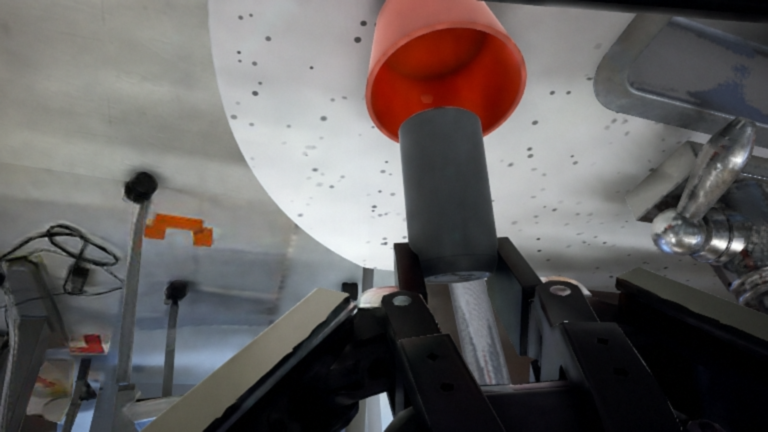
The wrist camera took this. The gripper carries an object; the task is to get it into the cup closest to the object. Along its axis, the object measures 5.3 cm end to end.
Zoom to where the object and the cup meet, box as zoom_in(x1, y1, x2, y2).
zoom_in(280, 0, 640, 360)
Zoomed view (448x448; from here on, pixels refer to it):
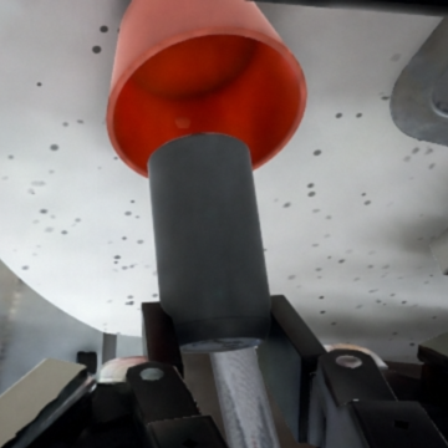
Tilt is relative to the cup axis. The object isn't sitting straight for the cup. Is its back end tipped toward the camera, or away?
Away
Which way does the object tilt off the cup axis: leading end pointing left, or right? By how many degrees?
5° right
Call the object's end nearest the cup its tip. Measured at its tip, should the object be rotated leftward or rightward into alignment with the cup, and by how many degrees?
Leftward, 5°
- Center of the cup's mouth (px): (206, 118)
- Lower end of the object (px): (197, 153)
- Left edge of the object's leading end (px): (148, 161)
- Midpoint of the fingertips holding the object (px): (212, 324)
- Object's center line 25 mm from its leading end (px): (207, 239)
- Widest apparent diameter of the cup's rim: 191 px
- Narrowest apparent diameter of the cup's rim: 143 px
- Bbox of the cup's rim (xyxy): [113, 34, 300, 183]
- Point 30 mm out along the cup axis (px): (224, 195)
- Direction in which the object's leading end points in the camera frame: [-0.07, -0.96, 0.28]
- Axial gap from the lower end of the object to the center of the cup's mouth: 13.6 mm
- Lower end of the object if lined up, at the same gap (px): (214, 151)
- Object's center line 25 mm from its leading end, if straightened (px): (212, 222)
